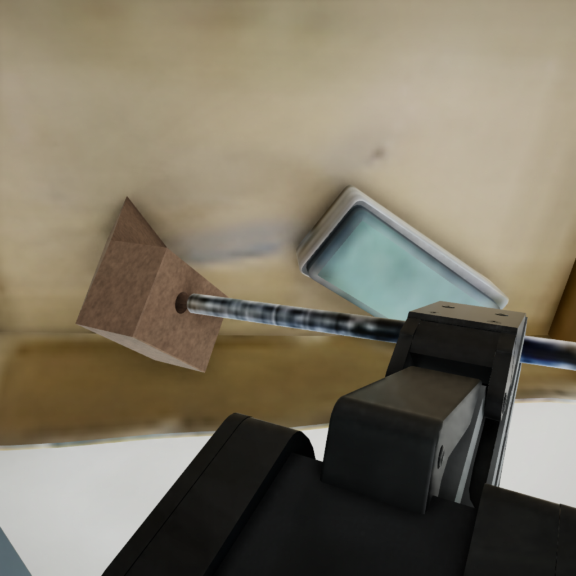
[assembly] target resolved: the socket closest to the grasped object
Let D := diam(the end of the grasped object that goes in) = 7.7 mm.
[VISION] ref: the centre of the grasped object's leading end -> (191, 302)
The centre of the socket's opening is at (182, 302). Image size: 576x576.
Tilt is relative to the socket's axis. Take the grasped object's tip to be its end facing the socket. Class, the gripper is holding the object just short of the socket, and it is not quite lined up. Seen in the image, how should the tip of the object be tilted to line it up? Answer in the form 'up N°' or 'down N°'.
up 2°
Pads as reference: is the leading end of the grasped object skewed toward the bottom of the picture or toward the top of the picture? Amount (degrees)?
0°
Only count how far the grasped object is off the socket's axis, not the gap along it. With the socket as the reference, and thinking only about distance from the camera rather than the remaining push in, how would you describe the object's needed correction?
Closer to the camera
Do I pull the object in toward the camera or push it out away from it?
Pull it in toward the camera, 1 mm.
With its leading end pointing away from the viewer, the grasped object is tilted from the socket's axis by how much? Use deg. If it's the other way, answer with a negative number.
-1
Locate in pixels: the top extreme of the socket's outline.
(184, 291)
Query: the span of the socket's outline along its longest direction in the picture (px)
22
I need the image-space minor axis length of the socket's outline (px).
13
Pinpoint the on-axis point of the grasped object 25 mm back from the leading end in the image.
(246, 310)
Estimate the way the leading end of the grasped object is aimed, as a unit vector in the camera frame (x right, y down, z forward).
[-0.91, -0.10, 0.40]
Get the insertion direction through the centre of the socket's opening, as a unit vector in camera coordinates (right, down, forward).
[-0.89, -0.14, 0.43]
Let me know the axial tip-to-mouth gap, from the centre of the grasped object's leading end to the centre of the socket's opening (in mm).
3
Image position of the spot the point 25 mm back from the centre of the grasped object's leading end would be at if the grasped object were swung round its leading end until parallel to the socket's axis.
(245, 313)
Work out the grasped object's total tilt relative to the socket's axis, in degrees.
3
